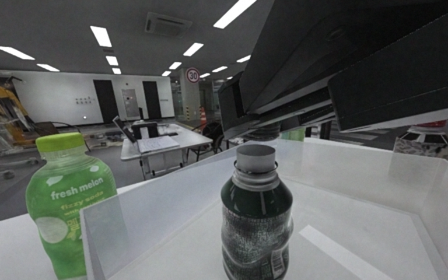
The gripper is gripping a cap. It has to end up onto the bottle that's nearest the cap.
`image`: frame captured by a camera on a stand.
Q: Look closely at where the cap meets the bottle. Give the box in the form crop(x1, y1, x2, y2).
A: crop(220, 90, 320, 190)
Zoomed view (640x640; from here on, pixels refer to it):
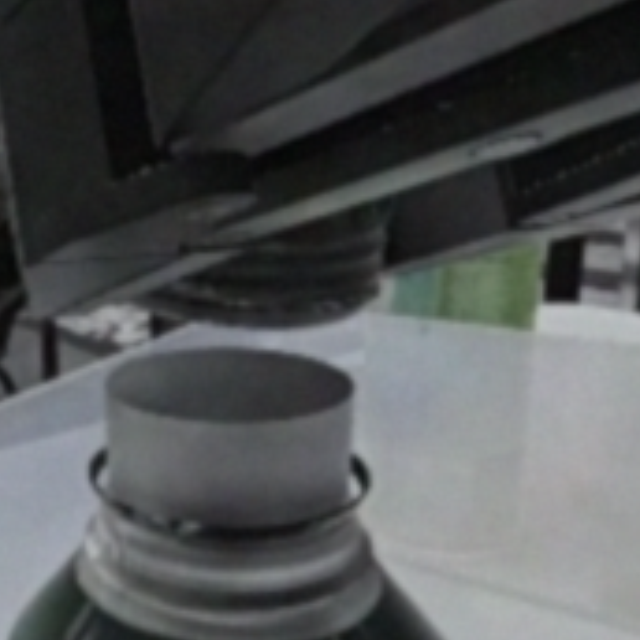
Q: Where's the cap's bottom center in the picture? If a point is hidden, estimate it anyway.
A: (226, 286)
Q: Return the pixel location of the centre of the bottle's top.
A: (226, 380)
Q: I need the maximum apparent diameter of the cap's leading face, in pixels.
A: 291 px
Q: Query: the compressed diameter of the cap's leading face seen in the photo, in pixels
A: 80 px
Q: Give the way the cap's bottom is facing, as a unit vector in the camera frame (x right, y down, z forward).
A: [-0.05, 0.94, 0.33]
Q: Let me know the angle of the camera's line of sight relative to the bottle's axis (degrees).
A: 72°
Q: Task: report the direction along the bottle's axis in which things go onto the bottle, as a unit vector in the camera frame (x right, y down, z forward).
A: [0.05, 0.97, 0.24]
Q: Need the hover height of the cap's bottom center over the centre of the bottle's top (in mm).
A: 13.3 mm
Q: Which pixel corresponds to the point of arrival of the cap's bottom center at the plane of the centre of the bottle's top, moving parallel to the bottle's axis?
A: (226, 380)
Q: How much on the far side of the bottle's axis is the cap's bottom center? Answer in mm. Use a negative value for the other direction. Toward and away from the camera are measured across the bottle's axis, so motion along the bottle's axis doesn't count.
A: 0.0
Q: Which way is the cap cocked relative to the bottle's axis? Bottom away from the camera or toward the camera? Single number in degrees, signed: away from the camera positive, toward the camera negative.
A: +4
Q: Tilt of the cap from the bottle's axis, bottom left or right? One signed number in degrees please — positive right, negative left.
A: -7
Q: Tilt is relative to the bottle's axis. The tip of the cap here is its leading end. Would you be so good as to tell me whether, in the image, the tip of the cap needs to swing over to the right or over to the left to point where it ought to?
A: It needs to swing 7° over to the right.
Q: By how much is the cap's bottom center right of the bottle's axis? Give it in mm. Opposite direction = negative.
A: 0.0
